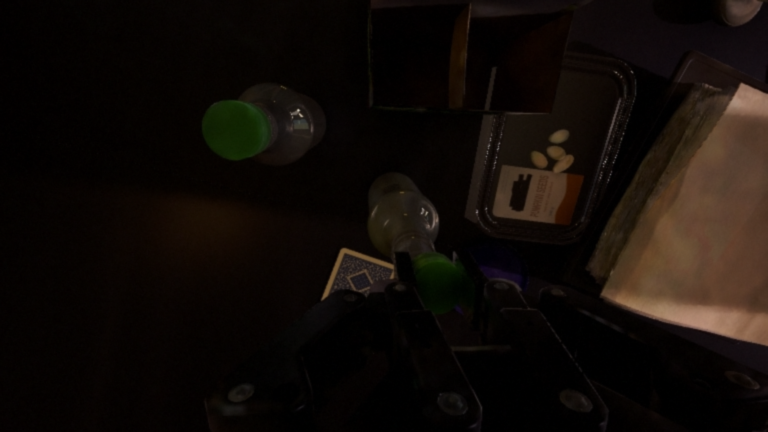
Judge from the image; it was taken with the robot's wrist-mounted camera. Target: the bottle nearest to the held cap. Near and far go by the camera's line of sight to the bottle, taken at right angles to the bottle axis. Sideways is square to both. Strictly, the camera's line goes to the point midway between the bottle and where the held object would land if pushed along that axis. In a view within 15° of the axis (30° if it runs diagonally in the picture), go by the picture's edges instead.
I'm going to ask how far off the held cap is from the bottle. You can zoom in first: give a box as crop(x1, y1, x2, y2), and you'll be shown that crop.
crop(390, 230, 490, 330)
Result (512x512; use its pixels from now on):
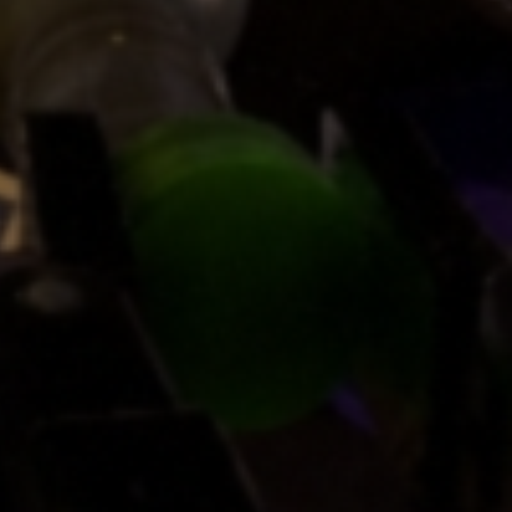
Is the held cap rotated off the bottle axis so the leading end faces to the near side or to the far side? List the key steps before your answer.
If it were straight, the held cap would be seen about 29° from end-on
It's seen about 21° from end-on
Its back end leans 29 - 21 = 8° to the near side, so its leading end points to the far side
Answer: far side
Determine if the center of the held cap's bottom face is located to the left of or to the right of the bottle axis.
right
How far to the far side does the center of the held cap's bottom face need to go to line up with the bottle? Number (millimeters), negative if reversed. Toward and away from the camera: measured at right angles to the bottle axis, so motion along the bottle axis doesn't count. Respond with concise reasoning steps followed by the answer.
Leading end at (207, 235), bottle at (144, 193)
Gap along the axis ≈ 4.7 mm
Pushed straight on, it lands at (198, 214)
Its miss has a component of 37.6 px to the far side
Scale that way ≈ 9.03 px/mm
Offset = 37.6 / 9.03 = 4.2 mm
Answer: -4.2
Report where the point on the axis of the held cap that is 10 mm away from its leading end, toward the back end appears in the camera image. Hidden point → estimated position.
(226, 270)
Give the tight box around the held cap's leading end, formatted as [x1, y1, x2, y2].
[79, 110, 335, 357]
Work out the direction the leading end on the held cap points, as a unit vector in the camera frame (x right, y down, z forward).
[-0.03, -0.15, 0.99]
